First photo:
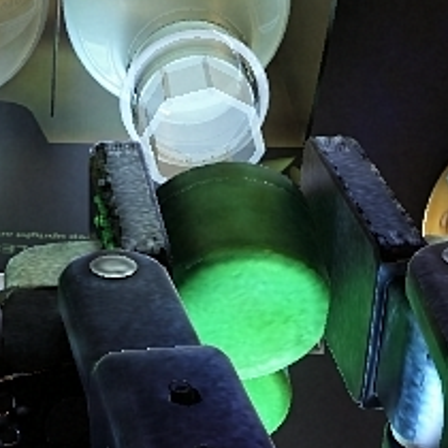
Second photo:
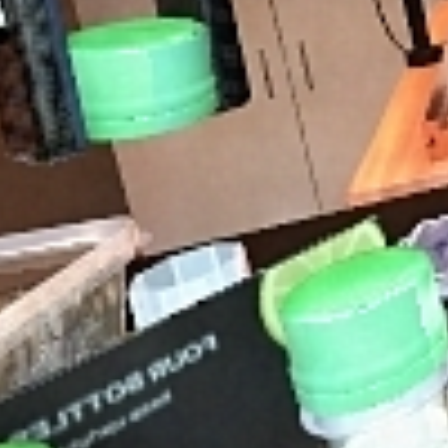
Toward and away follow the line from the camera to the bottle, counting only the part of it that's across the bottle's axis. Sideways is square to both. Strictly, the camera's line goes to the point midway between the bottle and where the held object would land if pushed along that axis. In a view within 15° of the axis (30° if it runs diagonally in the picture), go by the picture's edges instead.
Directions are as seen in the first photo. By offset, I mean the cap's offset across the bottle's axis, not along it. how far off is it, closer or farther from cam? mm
closer, 2.1 mm
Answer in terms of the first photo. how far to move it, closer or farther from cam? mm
farther, 2.1 mm
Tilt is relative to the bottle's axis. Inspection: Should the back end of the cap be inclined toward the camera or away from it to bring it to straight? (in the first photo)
The back end should be inclined 10° toward the camera.
